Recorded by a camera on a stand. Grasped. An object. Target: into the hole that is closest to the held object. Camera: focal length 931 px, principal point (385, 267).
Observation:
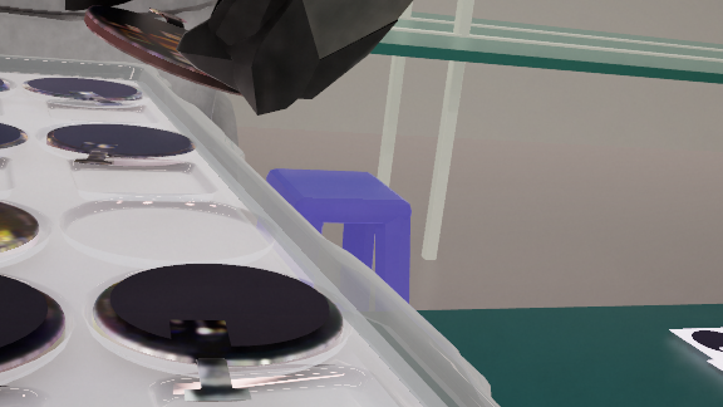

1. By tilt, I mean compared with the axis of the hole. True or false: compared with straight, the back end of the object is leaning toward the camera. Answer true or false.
true
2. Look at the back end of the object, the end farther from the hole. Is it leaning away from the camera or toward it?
Toward it
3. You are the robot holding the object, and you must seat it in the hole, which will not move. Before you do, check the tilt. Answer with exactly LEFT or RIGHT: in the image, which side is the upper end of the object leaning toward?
RIGHT
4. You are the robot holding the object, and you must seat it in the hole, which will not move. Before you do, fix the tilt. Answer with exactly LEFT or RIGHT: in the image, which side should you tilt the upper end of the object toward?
LEFT
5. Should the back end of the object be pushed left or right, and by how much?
Left, 16.0°
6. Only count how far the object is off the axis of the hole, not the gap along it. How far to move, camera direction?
13.8 mm toward the camera.
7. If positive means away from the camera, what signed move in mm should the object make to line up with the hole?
-13.8 mm
